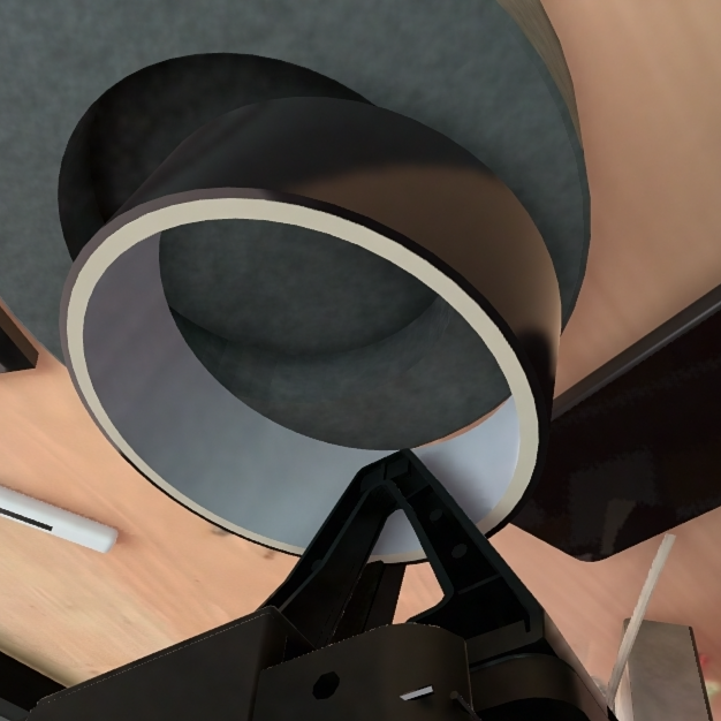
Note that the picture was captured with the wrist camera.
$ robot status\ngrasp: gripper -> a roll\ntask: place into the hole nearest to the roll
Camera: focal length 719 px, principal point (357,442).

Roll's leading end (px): (339,317)
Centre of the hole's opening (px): (260,265)
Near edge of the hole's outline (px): (304,67)
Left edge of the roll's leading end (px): (138,235)
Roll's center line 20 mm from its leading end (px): (310,383)
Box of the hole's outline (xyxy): [57, 54, 462, 402]
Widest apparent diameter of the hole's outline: 420 px
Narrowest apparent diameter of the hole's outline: 329 px
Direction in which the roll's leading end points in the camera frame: [0.25, -0.71, 0.65]
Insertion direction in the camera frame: [0.13, -0.76, 0.64]
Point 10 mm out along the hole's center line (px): (250,294)
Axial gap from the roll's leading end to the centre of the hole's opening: 1.43 cm
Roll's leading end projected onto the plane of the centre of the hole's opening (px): (349,273)

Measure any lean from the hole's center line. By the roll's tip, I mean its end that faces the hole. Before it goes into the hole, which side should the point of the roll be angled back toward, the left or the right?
It should be angled back toward the left.

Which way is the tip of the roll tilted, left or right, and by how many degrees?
Right, 8 degrees
